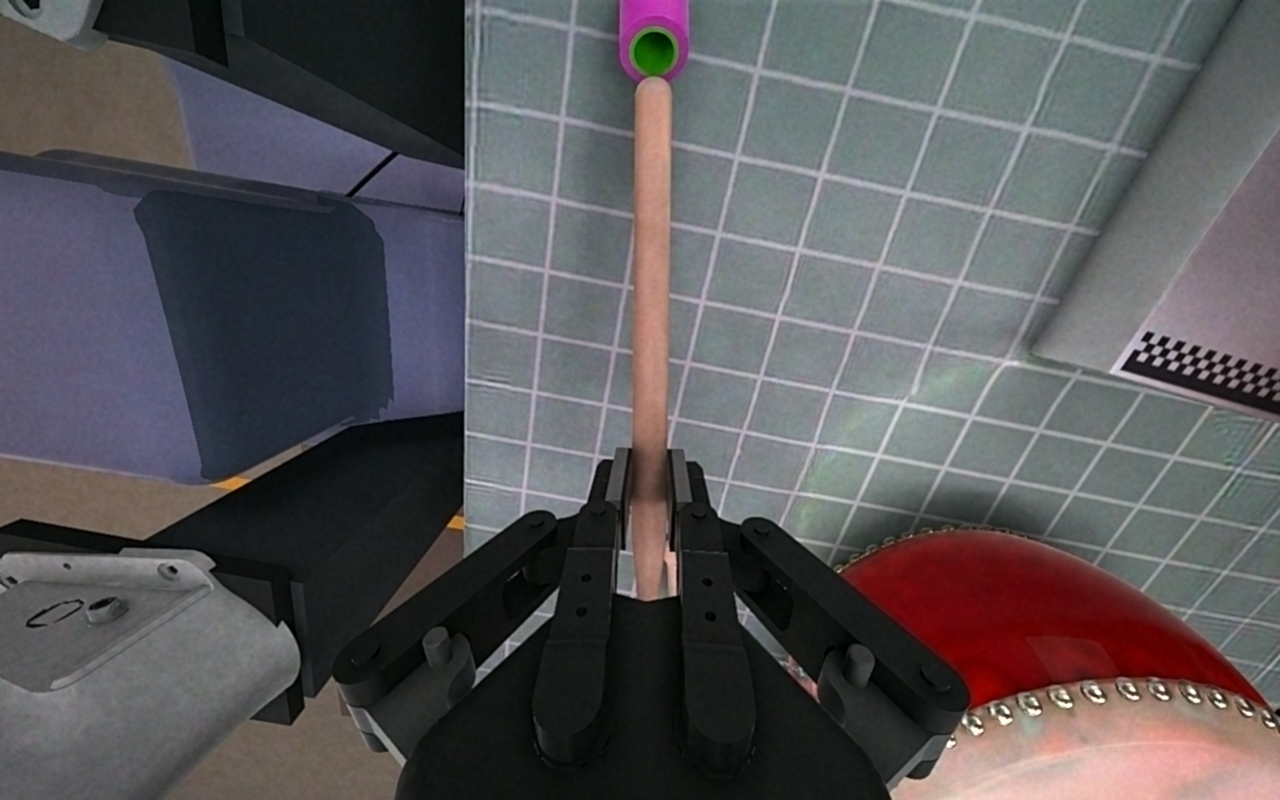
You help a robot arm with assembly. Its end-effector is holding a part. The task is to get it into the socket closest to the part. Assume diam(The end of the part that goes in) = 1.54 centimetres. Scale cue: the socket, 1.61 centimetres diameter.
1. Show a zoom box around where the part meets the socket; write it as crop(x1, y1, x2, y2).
crop(520, 0, 780, 260)
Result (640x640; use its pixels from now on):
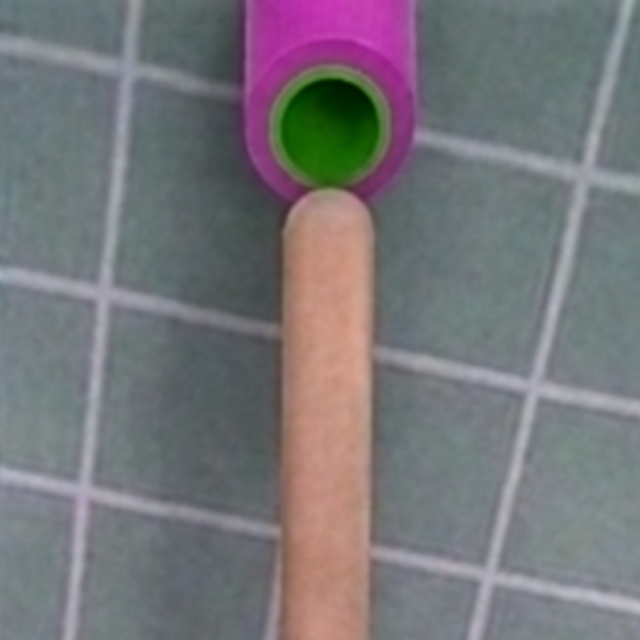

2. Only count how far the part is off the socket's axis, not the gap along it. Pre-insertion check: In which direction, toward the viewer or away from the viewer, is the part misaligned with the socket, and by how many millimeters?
Away from the viewer, 7 mm

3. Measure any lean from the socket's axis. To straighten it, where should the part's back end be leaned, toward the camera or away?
It should be leaned toward the camera.

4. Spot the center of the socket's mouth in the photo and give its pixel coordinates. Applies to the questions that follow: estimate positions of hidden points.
(329, 131)

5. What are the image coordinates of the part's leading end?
(329, 211)

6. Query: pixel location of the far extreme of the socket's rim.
(329, 179)

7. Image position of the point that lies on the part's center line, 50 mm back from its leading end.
(326, 510)

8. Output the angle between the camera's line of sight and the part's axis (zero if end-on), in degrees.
53°

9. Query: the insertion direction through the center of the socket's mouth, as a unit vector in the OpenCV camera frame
[0.01, -0.99, 0.14]

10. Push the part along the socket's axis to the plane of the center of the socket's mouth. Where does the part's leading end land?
(329, 175)

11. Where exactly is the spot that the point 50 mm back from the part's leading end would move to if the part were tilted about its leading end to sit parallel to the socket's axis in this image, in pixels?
(328, 481)
